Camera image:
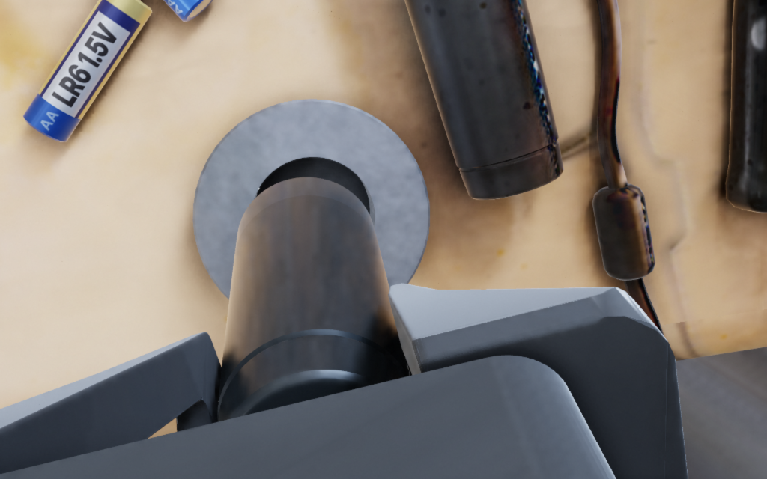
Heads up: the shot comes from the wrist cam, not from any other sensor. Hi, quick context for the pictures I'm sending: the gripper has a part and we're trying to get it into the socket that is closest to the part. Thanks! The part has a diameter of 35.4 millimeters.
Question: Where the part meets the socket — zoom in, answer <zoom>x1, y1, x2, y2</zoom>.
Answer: <zoom>50, 40, 450, 440</zoom>
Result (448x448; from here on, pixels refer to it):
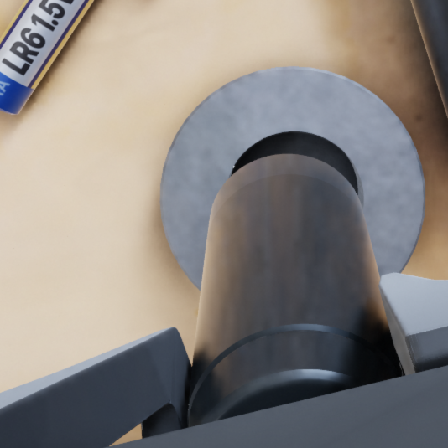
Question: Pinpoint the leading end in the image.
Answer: (287, 226)
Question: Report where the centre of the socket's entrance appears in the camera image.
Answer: (294, 200)
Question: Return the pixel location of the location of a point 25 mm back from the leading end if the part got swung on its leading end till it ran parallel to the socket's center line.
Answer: (288, 246)
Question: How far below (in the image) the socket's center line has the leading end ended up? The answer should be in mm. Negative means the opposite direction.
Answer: 0
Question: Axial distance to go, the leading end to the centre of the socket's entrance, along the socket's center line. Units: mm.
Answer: Hard to tell from nearly end-on: about 19 to 44 mm. A side view would help.
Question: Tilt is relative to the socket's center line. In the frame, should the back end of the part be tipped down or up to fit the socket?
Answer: up
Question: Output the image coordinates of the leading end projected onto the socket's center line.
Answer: (297, 223)
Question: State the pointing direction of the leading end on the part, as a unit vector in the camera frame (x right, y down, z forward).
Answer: [-0.12, -0.39, 0.92]
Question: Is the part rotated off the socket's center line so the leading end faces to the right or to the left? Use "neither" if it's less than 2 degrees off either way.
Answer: neither
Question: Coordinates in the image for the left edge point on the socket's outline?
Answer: (224, 201)
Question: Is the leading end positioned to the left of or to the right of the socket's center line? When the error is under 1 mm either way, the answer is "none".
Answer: left
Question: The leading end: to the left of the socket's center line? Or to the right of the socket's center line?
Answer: left
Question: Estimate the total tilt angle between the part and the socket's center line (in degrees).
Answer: 13 degrees
